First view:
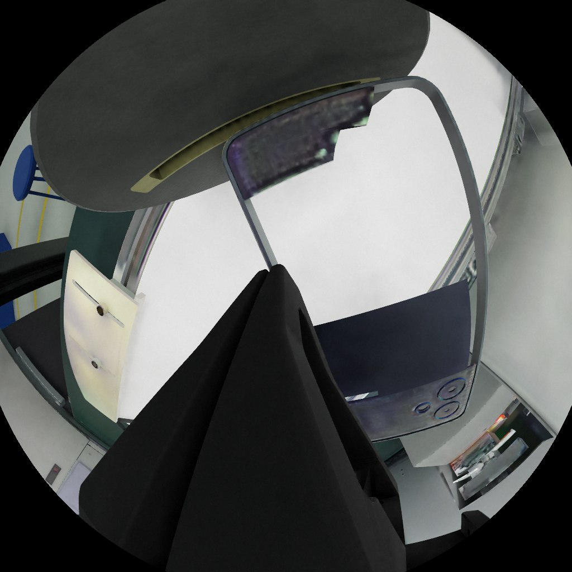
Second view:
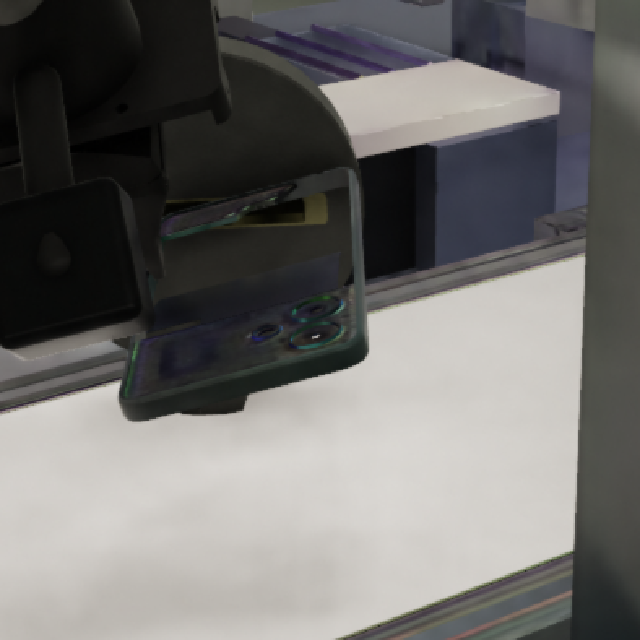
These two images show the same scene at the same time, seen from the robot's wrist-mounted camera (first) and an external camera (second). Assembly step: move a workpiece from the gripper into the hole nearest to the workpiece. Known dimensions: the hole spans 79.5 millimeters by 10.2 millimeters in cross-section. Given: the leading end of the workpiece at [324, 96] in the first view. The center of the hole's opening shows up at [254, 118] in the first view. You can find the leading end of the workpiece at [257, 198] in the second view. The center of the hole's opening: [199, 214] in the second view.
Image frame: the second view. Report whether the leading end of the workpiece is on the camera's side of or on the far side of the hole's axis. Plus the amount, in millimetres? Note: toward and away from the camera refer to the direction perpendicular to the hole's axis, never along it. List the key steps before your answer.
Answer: The second view: leading end at [257, 198], hole at [199, 214]
The first view: leading end at [324, 96], hole at [254, 118]
Let g be the gap along the axis, d the offset away from the second view's camera, and s the offset to the right in the second view
s ≈ 22.0 mm
In the second view it looks -6.2 mm out along the axis: 0.32 g + 0.95 d - 0.05 s = -6.2
In the first view it looks 1.9 mm out along the axis: 0.88 g + 0.47 d + 0.06 s = 1.9
Solving: g = 4.3 mm, d = -6.8 mm
Answer: 6.8 mm to the camera's side
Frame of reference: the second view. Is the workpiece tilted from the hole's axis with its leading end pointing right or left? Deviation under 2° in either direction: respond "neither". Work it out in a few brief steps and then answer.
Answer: Leading end at [257, 198]
50 mm back along its center line: [253, 242]
If it were straight, that would be at [261, 242]
The difference has a component of 8.5 px left
At about 2.85 px/mm, that's 8.5 / 2.85 = 3.0 mm
Its back end leans asin(3.0 / 50) = 3° that way, so its leading end points right
Answer: Right
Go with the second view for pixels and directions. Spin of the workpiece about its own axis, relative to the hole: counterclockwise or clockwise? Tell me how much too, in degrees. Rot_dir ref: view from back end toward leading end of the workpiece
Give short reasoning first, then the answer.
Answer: Across its leading end, its midline runs from [170, 221] to [346, 174]
Matched to the hole, that would run from [165, 200] to [349, 195]
So it's rolled about 14° counterclockwise
Answer: 14° counterclockwise
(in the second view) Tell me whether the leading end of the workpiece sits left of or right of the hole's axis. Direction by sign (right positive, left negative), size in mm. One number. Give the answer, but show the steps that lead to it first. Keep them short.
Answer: Leading end at [257, 198], hole at [199, 214]
Gap along the axis ≈ 4.4 mm
Pushed straight in, it lands at [257, 194]
Its miss has a component of 58.3 px right
Scale that way ≈ 2.65 px/mm
Offset = 58.3 / 2.65 = 22.0 mm
Answer: 22.0
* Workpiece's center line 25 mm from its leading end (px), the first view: [358, 164]
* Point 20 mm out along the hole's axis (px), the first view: [281, 166]
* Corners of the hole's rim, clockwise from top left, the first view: [147, 175], [362, 80], [353, 94], [162, 180]
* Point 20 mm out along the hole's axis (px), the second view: [199, 231]
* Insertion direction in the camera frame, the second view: [-0.07, -0.41, 0.91]
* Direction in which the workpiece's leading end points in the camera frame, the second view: [-0.02, -0.40, 0.92]
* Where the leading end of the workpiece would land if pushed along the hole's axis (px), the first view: [318, 86]
